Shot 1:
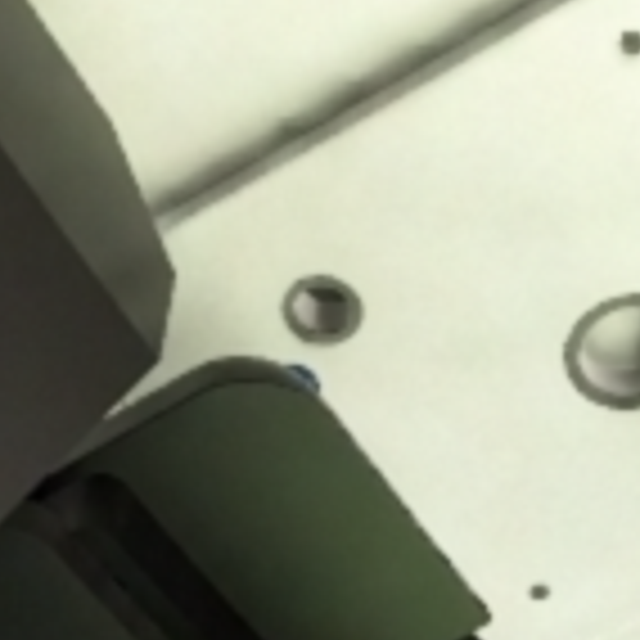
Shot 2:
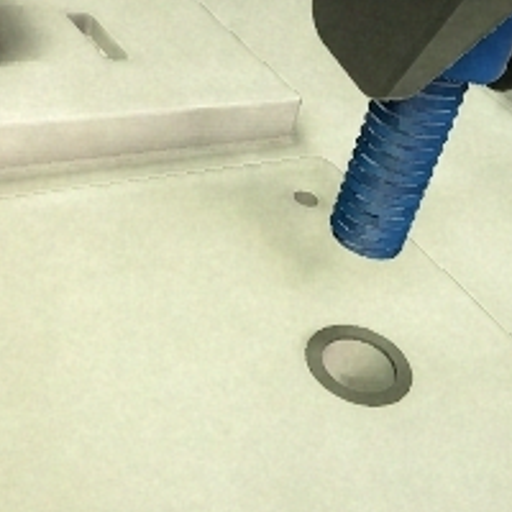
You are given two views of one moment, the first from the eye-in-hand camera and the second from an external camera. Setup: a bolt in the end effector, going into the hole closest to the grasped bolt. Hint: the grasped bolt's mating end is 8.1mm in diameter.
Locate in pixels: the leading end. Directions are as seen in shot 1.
(292, 386)
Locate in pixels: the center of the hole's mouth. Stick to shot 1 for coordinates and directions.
(322, 310)
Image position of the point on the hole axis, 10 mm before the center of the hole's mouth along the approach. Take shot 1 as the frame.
(315, 345)
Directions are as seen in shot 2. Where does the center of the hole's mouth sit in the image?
(359, 363)
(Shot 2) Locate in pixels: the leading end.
(365, 235)
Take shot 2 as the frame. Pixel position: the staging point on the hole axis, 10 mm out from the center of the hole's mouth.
(387, 298)
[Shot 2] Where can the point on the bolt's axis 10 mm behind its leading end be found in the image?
(396, 152)
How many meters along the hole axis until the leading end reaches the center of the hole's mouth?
0.0154 m
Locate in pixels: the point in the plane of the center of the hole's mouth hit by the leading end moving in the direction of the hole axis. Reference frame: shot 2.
(324, 340)
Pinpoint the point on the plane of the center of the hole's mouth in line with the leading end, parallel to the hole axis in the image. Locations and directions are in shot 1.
(304, 331)
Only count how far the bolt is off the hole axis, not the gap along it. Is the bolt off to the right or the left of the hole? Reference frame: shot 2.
It's off to the left.
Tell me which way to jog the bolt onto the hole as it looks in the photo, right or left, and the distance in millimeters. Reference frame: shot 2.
Right, 4.7 millimeters
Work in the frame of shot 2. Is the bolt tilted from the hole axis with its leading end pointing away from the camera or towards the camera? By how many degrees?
2 degrees towards
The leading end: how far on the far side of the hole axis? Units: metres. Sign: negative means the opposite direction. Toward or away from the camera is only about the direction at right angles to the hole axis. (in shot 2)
0.0013
